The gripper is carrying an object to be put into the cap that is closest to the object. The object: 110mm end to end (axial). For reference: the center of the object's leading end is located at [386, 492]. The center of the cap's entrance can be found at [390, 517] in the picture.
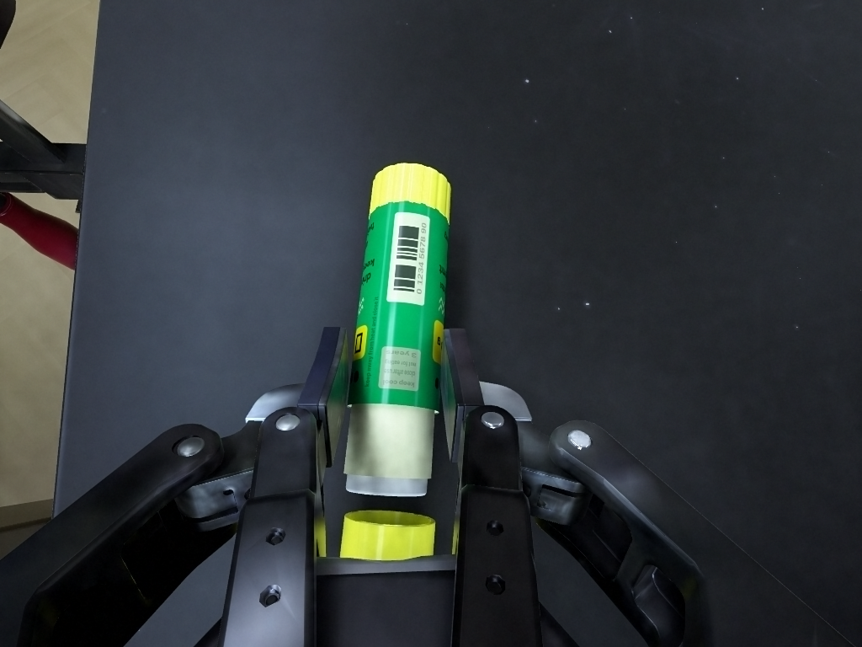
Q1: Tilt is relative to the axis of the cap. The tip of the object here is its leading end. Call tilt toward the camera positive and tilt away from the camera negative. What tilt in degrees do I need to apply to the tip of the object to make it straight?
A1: -2°

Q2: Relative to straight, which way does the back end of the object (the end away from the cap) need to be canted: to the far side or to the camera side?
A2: Camera side

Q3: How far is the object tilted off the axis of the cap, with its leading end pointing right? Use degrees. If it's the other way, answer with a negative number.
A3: 1

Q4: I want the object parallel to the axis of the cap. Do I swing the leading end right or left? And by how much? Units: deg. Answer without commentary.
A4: Left, 1°

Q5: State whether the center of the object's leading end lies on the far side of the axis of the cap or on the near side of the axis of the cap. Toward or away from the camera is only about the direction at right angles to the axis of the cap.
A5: Near side

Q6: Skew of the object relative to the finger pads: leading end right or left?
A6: Left

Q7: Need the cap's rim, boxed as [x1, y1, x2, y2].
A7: [349, 510, 430, 525]

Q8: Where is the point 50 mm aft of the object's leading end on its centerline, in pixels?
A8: [399, 336]

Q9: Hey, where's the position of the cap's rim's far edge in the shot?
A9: [390, 511]

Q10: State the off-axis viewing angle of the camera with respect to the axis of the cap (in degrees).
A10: 82°

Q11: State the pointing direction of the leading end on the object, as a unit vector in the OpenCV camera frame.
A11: [-0.06, 0.95, -0.31]

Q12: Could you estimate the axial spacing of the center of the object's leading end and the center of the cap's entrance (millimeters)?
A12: 9.4 mm

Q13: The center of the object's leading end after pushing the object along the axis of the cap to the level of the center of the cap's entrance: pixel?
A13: [383, 526]

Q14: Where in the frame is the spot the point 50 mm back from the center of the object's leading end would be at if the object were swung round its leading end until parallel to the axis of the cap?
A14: [401, 335]
